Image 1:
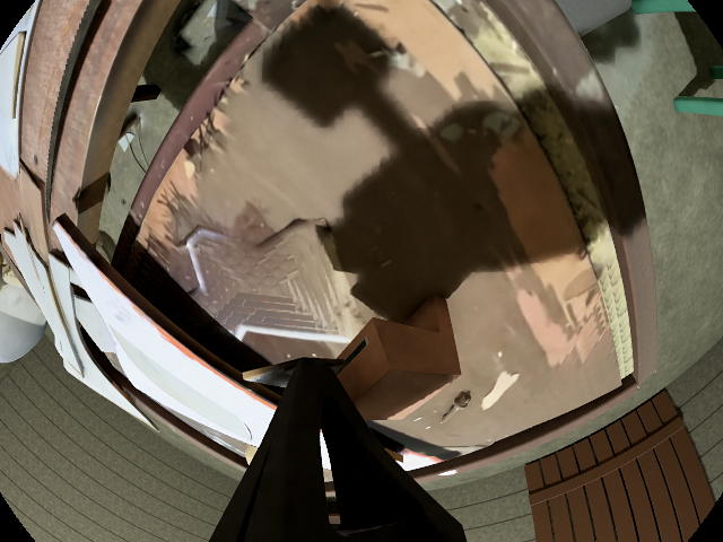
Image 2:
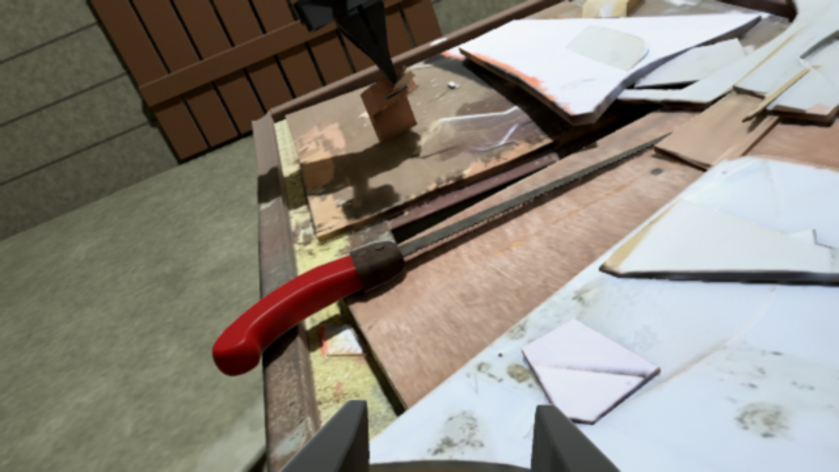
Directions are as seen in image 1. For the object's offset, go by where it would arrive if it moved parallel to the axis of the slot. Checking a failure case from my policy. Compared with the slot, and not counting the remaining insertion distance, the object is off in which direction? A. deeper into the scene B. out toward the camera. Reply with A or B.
A

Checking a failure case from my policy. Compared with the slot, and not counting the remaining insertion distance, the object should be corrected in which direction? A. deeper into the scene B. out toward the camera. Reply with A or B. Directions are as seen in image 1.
B

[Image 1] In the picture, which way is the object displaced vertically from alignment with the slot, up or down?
Down

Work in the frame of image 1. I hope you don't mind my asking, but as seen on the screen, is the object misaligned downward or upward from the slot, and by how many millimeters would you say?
Downward, 5.8 mm

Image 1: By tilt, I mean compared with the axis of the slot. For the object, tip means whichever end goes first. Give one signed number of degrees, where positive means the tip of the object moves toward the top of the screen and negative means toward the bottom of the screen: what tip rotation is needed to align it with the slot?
-10

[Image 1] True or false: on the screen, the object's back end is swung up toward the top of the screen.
False

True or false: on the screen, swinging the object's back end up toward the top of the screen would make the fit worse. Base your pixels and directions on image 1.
False

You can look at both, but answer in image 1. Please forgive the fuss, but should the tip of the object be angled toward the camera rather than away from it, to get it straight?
Yes
